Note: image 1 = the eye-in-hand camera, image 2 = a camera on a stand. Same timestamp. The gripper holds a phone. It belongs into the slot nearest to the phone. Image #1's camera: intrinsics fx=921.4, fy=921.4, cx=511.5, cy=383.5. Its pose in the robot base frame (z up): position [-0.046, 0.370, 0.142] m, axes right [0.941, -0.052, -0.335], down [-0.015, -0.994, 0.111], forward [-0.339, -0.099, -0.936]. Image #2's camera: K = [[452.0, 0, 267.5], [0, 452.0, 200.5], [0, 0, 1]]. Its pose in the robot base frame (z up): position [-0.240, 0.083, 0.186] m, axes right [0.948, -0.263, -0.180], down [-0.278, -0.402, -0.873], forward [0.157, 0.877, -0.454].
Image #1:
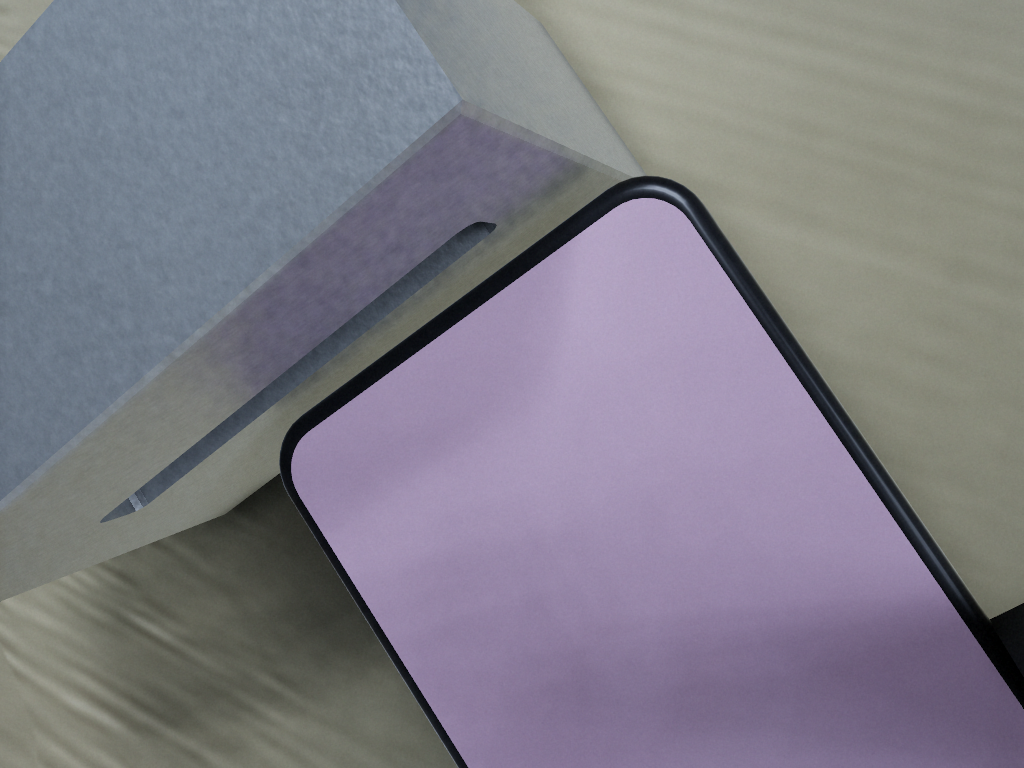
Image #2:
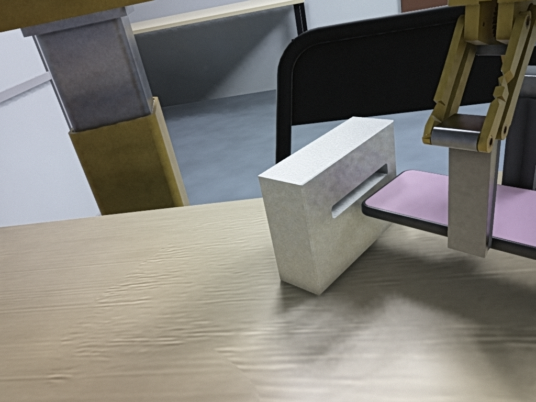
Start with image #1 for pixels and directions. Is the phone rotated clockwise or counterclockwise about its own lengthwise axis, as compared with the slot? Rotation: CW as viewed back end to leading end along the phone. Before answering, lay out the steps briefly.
Across its leading end, its midline runs from (286, 430) to (640, 168)
Matched to the slot, that would run from (292, 428) to (638, 166)
So it's rolled about 3° clockwise
Answer: Clockwise
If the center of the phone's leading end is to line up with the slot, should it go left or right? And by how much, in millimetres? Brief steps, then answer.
Leading end at (450, 308), slot at (284, 385)
Gap along the axis ≈ 3.5 mm
Pushed straight in, it lands at (437, 288)
Its miss has a component of 181.0 px right
Scale that way ≈ 7.07 px/mm
Offset = 181.0 / 7.07 = 25.6 mm
Answer: 25.6 mm left
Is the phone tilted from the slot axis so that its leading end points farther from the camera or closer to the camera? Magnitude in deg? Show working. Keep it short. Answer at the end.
If it were straight, the phone would be seen about 78° from end-on
It's seen about 79° from end-on
Its back end leans 79 - 78 = 1° farther from the camera, so its leading end points closer to the camera
Answer: 1° closer
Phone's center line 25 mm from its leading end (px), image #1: (546, 455)
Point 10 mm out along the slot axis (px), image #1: (321, 444)
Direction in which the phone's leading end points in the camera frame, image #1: [-0.54, -0.83, 0.08]
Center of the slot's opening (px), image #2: (361, 189)
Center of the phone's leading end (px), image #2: (382, 189)
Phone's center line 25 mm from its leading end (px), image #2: (413, 196)
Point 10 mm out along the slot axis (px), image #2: (373, 191)
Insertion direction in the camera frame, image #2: [-0.73, -0.19, 0.66]
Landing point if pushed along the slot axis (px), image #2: (378, 188)
